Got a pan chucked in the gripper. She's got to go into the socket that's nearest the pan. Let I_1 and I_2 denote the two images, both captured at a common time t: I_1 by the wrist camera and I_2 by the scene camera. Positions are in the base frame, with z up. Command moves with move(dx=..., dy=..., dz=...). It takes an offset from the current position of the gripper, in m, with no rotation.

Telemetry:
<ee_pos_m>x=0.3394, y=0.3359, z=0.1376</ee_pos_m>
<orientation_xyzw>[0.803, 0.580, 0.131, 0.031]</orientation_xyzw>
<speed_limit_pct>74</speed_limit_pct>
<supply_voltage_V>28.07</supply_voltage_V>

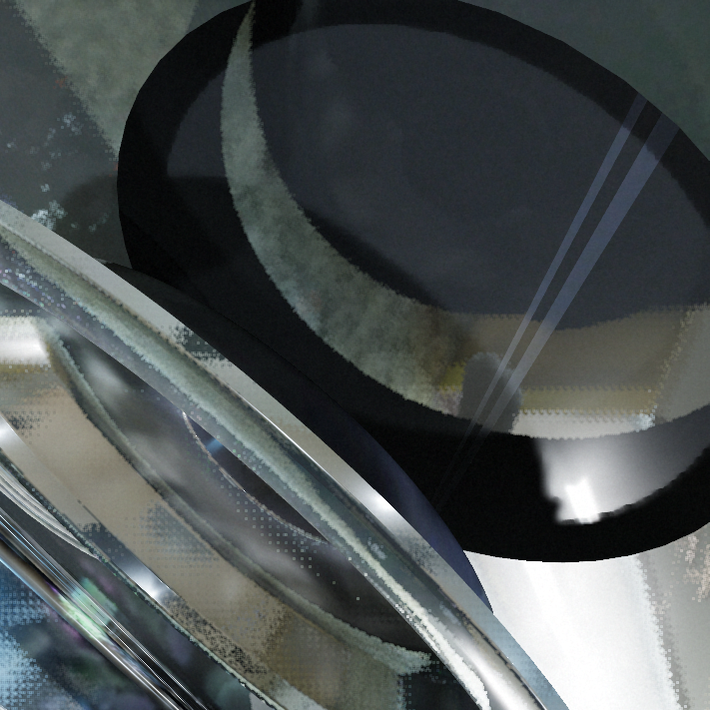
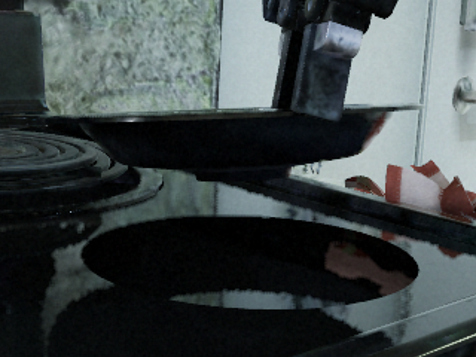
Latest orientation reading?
[0.803, 0.580, 0.131, 0.031]
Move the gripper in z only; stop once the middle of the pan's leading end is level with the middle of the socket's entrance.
move(dx=0.0000, dy=0.0000, dz=-0.0391)
